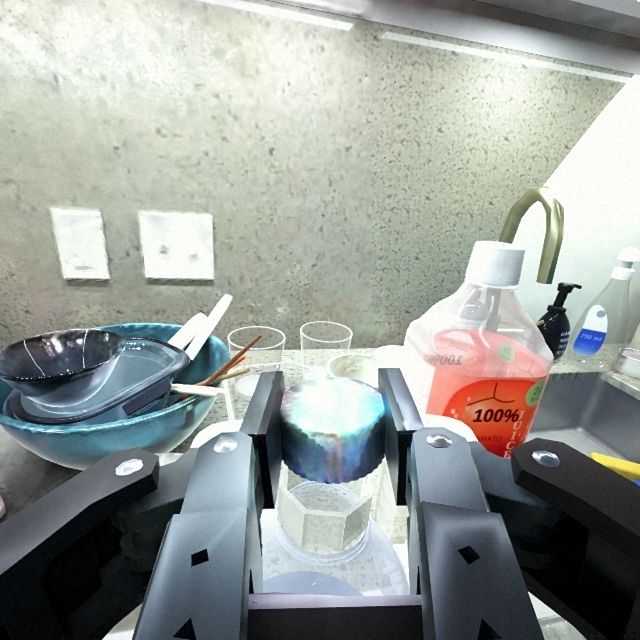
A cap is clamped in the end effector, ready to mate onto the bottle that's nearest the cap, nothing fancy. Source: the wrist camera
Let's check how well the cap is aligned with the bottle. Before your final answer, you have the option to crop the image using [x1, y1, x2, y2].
[210, 370, 410, 570]
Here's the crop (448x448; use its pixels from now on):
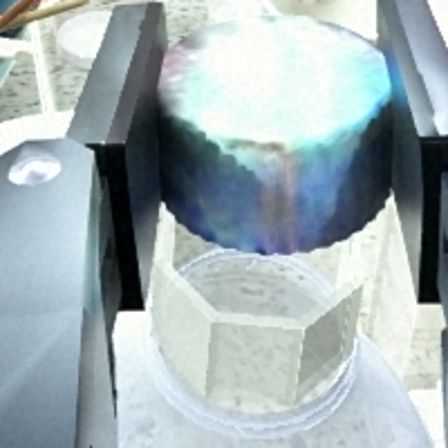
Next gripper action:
Swing the cap's back end 6° right, pivoting on its bottom. Shift the cap 10.2 mm closer to the camera. Then push it straight on.
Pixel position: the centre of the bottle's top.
(260, 239)
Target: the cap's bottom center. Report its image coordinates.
(274, 167)
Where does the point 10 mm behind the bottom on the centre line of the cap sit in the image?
(272, 107)
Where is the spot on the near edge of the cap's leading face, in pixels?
(264, 257)
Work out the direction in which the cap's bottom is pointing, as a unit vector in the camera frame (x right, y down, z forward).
[0.03, 0.95, 0.32]
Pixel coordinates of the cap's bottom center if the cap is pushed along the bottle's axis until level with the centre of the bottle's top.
(272, 186)
